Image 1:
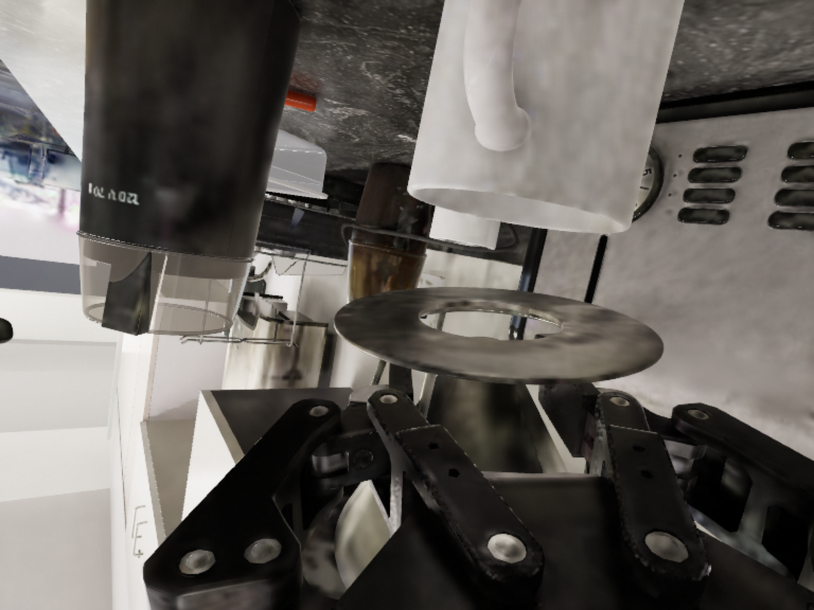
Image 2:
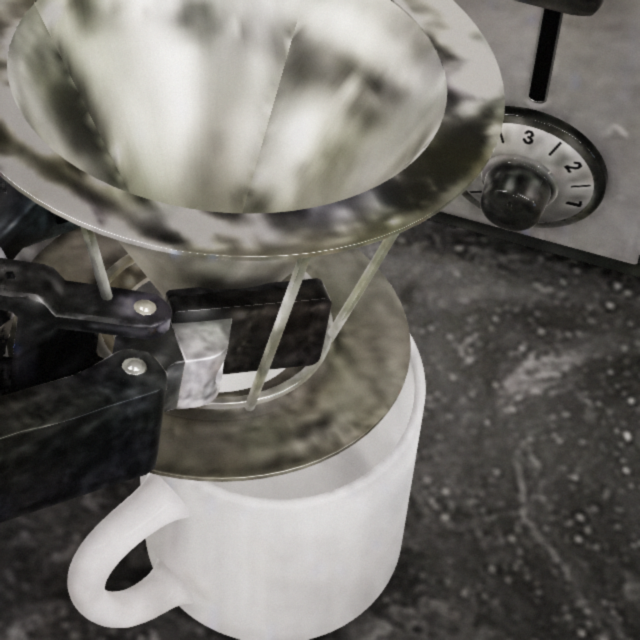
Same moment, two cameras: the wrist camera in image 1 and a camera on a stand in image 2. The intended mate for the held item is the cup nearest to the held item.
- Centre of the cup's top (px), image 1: (512, 212)
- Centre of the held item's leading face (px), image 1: (489, 317)
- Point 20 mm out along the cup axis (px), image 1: (500, 266)
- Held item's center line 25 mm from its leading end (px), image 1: (483, 388)
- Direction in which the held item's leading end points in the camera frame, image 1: [0.03, -0.97, -0.24]
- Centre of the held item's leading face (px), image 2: (209, 331)
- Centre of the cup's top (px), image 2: (279, 379)
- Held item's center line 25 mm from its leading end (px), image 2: (216, 256)
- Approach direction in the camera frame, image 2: [-0.04, 0.58, 0.81]
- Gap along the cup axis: 36.9 mm
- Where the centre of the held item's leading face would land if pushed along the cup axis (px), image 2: (210, 412)
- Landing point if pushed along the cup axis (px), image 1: (513, 204)
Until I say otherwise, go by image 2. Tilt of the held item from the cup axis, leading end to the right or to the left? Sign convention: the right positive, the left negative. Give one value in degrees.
-4
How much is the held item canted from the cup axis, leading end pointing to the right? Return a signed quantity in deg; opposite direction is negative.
-4
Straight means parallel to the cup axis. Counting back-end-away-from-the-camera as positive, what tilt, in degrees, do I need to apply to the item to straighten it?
-11 degrees
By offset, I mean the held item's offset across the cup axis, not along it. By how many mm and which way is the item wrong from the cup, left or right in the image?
18.0 mm left
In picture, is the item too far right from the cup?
No
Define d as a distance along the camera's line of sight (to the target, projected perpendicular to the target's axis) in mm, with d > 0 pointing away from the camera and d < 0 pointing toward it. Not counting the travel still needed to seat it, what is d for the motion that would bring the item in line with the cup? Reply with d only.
10.6
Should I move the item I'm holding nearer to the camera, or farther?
I should move it farther.
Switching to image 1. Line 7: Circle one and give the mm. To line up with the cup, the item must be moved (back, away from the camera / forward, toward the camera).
Back, away from the camera, 20.9 mm
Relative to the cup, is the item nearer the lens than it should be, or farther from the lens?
Nearer
